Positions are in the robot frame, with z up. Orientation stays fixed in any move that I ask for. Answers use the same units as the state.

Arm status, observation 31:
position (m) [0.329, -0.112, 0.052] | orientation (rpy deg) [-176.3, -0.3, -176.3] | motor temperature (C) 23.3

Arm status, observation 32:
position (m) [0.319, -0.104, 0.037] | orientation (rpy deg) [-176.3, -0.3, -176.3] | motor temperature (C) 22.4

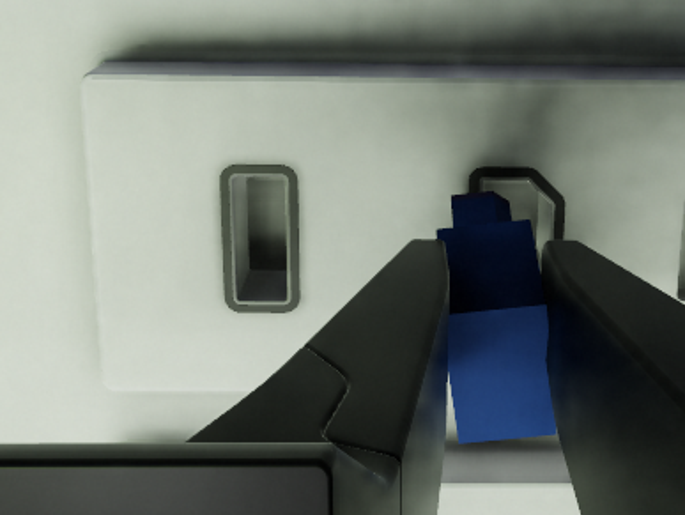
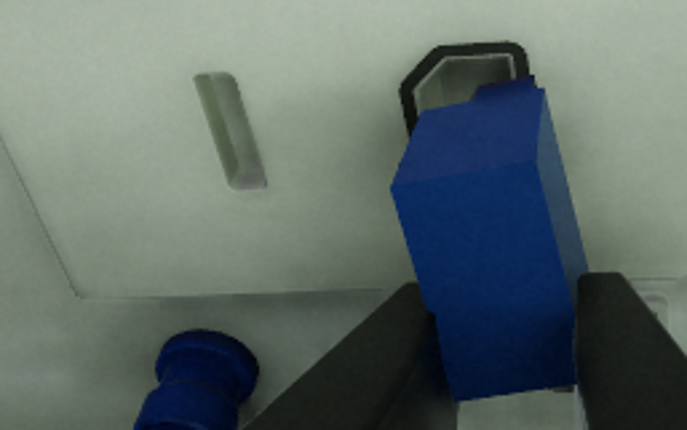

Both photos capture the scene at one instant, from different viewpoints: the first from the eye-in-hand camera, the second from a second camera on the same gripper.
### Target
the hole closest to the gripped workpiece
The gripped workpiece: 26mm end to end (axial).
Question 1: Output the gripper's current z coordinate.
0.037
